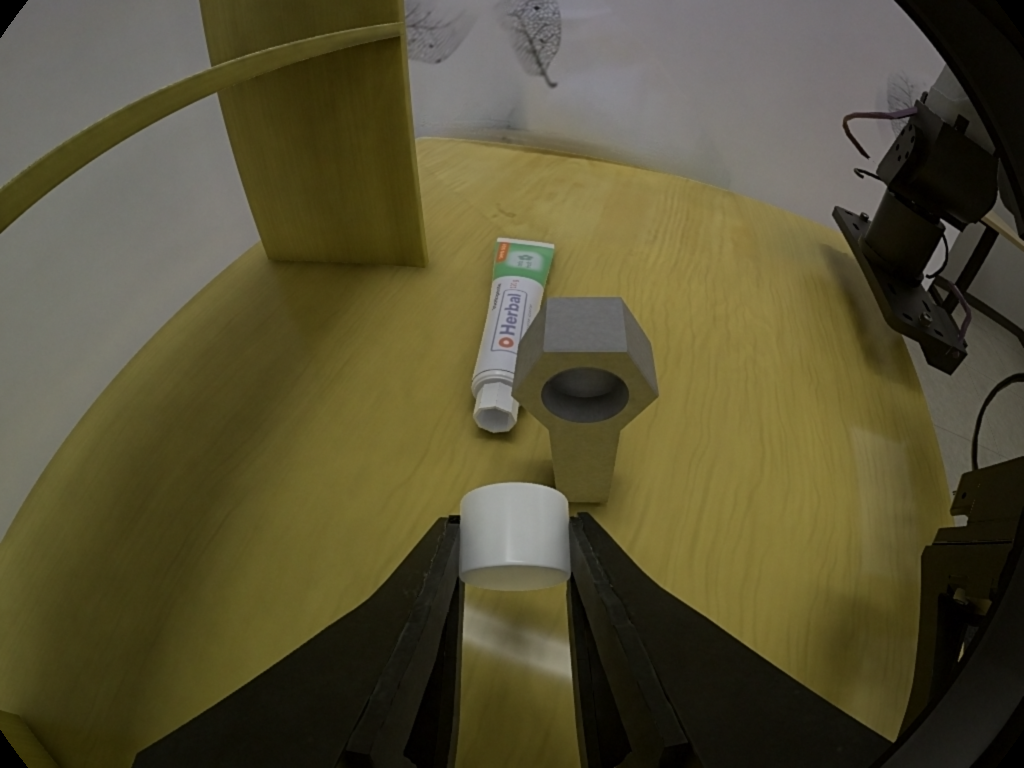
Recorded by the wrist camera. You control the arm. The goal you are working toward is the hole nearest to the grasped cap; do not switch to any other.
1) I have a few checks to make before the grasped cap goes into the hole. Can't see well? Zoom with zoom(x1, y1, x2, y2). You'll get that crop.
zoom(360, 250, 720, 610)
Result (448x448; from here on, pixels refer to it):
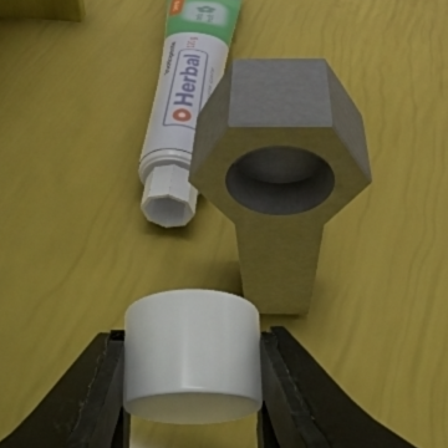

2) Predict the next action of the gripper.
Swing the grasped cap's tail end 6° left, pivoting on its leading end. Move the grasped cap 16.9 mm right and 7.3 mm to the far side. Then guide it straight in.

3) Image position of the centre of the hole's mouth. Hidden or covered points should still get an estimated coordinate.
(280, 183)

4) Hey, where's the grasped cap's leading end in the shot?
(192, 317)

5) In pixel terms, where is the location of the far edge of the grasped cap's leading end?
(194, 341)

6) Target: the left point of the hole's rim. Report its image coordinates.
(225, 180)

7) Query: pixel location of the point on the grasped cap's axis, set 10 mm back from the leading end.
(192, 367)

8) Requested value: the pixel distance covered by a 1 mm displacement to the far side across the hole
2.6

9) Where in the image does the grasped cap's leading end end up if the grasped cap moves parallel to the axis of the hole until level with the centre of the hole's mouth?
(210, 159)
